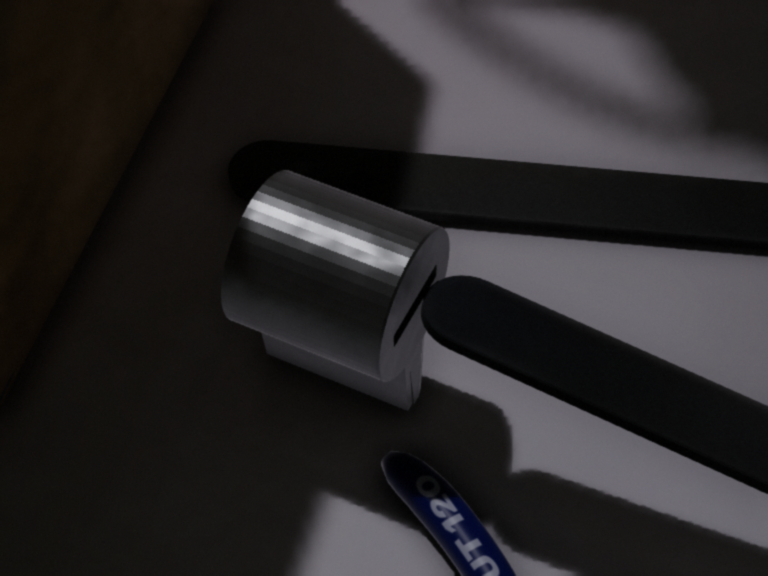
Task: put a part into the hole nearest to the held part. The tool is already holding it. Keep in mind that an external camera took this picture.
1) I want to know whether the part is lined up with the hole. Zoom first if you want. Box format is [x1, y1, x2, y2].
[240, 100, 710, 570]
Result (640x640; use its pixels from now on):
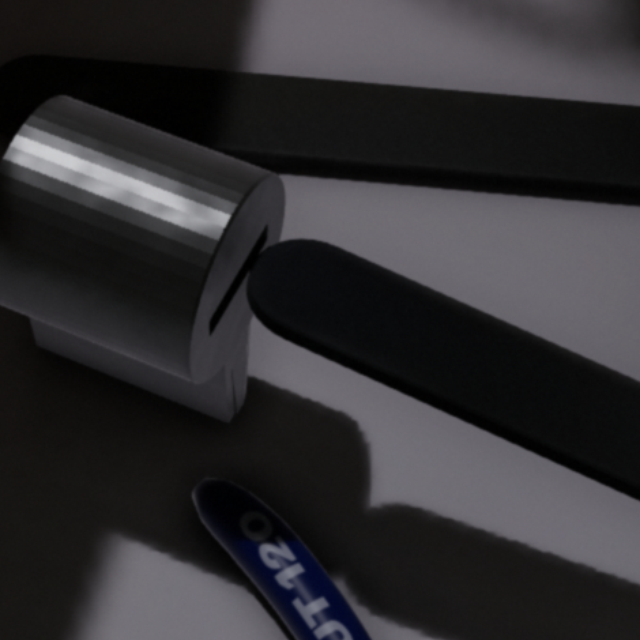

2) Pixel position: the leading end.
(252, 265)

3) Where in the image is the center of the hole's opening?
(238, 279)

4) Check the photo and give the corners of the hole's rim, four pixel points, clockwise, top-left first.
(267, 222), (267, 239), (209, 337), (208, 321)

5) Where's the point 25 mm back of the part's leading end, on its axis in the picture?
(388, 326)

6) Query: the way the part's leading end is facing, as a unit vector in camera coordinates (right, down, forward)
[-0.90, -0.41, 0.17]

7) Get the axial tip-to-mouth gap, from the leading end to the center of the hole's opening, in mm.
3.6

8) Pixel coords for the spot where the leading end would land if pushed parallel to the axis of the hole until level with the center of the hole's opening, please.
(233, 258)

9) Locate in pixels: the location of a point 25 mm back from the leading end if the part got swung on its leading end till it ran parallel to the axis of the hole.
(389, 318)

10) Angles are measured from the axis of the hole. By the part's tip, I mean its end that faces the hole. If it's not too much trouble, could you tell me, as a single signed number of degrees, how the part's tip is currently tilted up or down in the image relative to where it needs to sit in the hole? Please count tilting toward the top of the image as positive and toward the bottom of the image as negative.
+3°

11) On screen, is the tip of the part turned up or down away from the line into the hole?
up

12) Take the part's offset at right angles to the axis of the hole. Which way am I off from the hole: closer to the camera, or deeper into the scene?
Closer to the camera.

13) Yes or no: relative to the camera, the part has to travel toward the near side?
No

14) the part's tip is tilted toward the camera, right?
yes

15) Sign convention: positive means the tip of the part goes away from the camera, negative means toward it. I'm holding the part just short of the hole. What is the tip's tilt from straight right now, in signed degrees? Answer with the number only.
-7

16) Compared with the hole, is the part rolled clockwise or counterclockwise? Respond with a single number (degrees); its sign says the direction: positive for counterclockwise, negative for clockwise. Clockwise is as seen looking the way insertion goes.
-10

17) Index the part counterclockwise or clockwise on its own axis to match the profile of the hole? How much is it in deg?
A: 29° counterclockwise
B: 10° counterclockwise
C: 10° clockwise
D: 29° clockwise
B
